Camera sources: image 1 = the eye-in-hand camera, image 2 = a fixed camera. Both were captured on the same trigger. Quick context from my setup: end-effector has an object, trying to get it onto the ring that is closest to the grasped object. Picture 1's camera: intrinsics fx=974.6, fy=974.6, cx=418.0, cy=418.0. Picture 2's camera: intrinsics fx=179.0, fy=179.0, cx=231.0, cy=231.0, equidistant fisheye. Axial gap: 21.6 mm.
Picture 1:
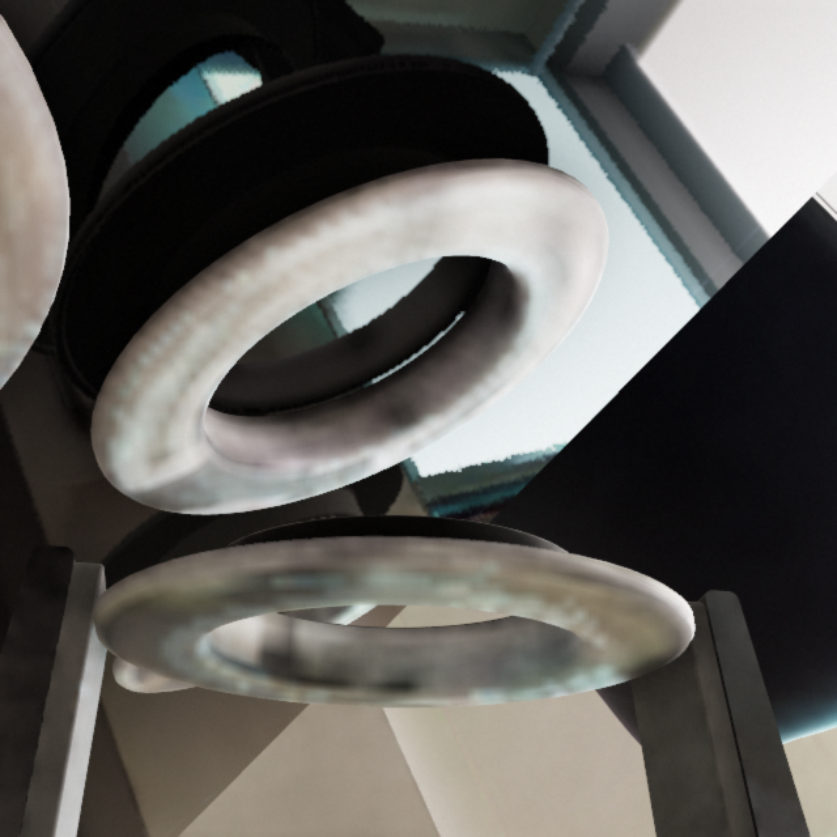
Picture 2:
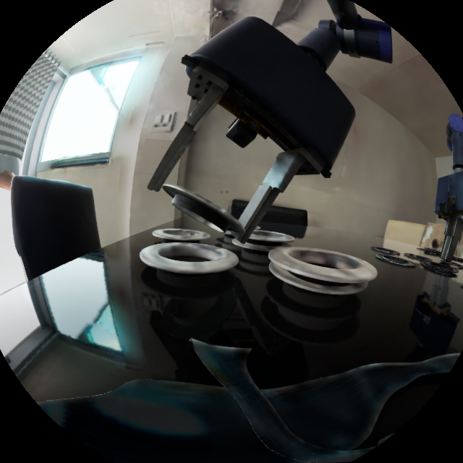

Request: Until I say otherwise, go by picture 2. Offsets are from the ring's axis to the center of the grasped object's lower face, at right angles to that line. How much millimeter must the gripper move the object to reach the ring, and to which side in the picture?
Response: 4.3 mm to the left
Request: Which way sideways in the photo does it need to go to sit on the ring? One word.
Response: left
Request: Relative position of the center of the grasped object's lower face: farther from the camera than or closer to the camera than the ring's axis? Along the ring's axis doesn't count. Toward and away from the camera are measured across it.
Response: farther
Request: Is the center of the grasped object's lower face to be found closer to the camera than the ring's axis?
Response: no
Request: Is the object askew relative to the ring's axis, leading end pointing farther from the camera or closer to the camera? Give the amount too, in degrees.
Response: closer, 9°
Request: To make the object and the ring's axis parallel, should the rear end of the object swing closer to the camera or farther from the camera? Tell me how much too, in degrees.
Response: closer, 9°
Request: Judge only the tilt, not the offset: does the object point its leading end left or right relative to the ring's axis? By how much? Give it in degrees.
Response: left, 25°
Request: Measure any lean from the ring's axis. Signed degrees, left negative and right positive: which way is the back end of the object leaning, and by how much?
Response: +25°
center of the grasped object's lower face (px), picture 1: [395, 581]
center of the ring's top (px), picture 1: [375, 380]
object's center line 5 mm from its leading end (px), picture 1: [395, 623]
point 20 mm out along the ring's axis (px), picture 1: [449, 523]
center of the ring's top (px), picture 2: [189, 251]
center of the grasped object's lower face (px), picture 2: [197, 218]
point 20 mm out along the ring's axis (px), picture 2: [191, 221]
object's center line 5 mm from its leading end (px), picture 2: [201, 212]
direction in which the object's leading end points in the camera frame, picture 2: [-0.47, 0.88, -0.11]
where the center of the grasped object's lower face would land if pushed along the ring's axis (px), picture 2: [195, 248]
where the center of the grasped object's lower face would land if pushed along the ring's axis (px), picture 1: [321, 429]
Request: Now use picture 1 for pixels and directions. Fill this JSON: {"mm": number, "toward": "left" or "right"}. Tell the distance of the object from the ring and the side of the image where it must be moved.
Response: {"mm": 8.5, "toward": "right"}
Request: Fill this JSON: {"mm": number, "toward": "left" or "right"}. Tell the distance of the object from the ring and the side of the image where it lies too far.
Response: {"mm": 8.5, "toward": "left"}
